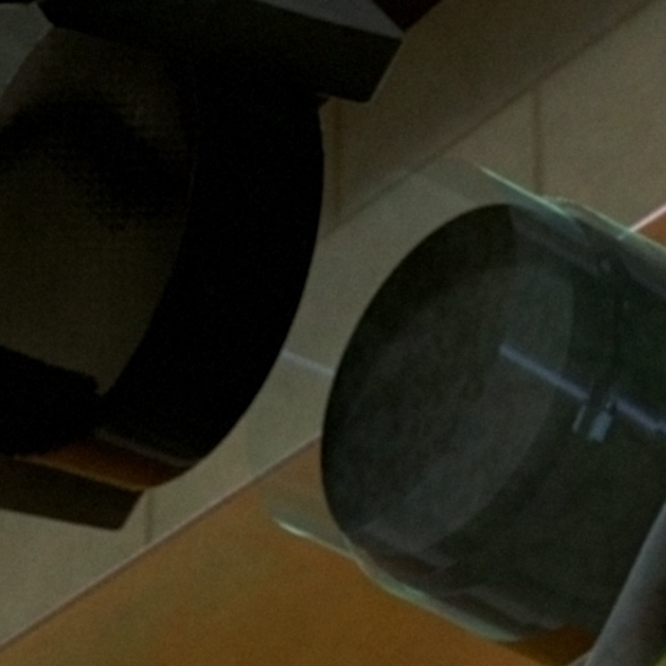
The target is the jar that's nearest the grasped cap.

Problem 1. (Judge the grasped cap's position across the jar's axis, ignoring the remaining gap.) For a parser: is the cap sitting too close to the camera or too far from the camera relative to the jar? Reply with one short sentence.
It is too close to the camera.
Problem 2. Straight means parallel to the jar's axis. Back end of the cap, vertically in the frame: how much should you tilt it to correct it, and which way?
8°, up
